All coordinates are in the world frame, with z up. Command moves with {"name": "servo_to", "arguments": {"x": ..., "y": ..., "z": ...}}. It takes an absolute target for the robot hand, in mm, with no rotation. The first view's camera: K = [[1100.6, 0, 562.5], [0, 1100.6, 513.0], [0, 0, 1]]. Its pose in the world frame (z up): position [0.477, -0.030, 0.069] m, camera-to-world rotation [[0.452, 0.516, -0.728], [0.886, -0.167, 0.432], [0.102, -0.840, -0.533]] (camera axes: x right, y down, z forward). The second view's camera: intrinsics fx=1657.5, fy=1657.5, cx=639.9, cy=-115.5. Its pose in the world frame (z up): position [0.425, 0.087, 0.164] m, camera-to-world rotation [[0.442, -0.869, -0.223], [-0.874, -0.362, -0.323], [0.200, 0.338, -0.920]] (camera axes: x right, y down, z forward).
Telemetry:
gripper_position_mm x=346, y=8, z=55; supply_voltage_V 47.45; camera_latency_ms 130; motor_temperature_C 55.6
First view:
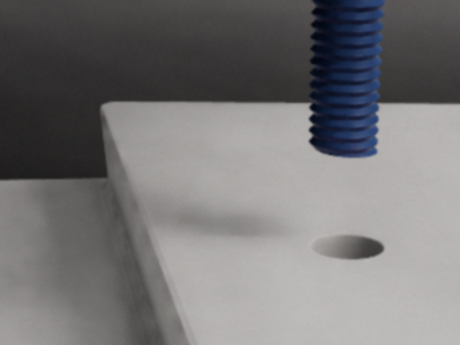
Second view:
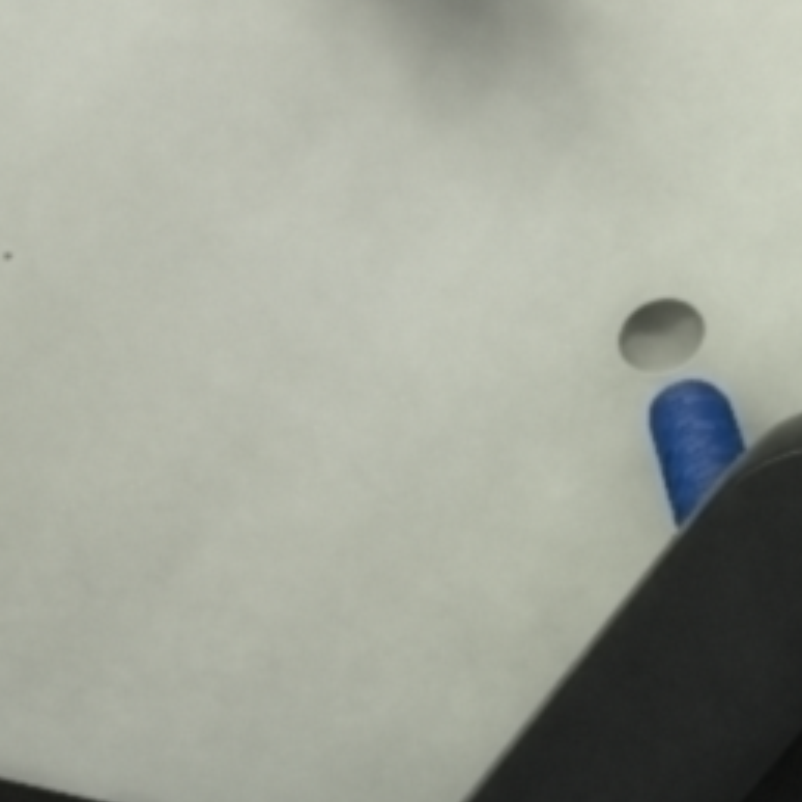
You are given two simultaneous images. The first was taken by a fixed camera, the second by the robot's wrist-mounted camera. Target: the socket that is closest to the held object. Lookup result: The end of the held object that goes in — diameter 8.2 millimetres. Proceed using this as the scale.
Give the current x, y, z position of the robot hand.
x=346, y=8, z=55
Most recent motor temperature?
55.6 C
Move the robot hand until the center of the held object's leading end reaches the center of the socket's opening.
{"name": "servo_to", "arguments": {"x": 346, "y": 8, "z": 43}}
